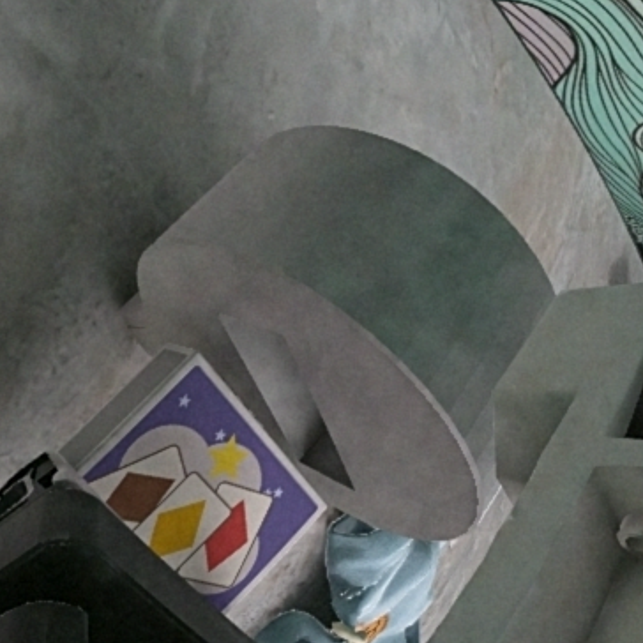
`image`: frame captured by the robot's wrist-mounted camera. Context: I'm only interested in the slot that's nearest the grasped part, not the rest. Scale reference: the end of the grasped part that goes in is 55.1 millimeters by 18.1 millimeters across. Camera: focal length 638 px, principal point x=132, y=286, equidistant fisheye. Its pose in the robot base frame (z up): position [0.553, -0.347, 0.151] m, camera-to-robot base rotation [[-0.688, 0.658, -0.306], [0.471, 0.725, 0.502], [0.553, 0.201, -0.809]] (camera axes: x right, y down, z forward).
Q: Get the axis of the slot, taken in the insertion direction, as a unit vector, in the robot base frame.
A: [-1.00, 0.00, 0.00]
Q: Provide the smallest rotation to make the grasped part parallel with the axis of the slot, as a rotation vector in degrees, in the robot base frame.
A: [0, -4, -2]
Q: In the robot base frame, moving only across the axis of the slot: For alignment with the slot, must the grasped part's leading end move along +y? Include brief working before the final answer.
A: Move right ≈ 4.8 mm, along [0.00, 0.64, 0.77]
Move farther from the camera ≈ -14.0 mm, along [0.00, 0.77, -0.64]
y: 4.8 × 0.64 + -14.0 × 0.77 = -7.7 mm
Answer: no
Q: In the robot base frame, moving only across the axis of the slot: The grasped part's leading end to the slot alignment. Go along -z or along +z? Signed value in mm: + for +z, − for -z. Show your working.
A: Move right ≈ 4.8 mm, along [0.00, 0.64, 0.77]
Move farther from the camera ≈ -14.0 mm, along [0.00, 0.77, -0.64]
z: 4.8 × 0.77 + -14.0 × -0.64 = 12.7 mm
Answer: +12.7
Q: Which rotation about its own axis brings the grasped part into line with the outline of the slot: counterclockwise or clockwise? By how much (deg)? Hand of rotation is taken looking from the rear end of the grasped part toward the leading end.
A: 19 degrees clockwise
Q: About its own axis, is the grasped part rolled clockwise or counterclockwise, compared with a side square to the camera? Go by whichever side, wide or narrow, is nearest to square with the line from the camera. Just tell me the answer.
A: clockwise
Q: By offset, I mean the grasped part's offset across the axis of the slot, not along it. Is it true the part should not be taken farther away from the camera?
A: Yes
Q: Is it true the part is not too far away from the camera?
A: No
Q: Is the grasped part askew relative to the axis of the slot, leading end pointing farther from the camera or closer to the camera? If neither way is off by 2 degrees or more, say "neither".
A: closer
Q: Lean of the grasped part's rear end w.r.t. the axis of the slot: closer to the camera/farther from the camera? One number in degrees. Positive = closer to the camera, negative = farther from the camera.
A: -4
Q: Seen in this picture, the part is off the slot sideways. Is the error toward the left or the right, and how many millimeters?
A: Toward the left, 4.8 mm
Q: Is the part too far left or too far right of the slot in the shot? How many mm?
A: Left, 4.8 mm
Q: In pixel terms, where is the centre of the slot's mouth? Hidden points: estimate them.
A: x=293, y=409
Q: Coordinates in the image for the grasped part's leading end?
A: x=252, y=426
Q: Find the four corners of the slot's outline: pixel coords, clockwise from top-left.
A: x=215, y=310, x=283, y=335, x=355, y=491, x=298, y=461
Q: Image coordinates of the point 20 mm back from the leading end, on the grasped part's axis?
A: x=194, y=485
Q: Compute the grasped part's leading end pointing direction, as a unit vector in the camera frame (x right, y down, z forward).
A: [0.71, -0.67, 0.23]
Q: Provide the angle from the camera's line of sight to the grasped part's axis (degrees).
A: 78
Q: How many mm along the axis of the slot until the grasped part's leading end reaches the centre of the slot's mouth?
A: 4.9 mm
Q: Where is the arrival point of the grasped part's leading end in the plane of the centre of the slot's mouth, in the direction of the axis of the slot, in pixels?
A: x=264, y=411
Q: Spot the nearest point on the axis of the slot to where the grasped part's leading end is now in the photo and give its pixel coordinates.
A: x=279, y=425
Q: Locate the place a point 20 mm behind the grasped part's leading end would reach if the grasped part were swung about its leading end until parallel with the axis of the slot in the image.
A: x=197, y=487
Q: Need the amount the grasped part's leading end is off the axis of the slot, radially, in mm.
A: 14.8
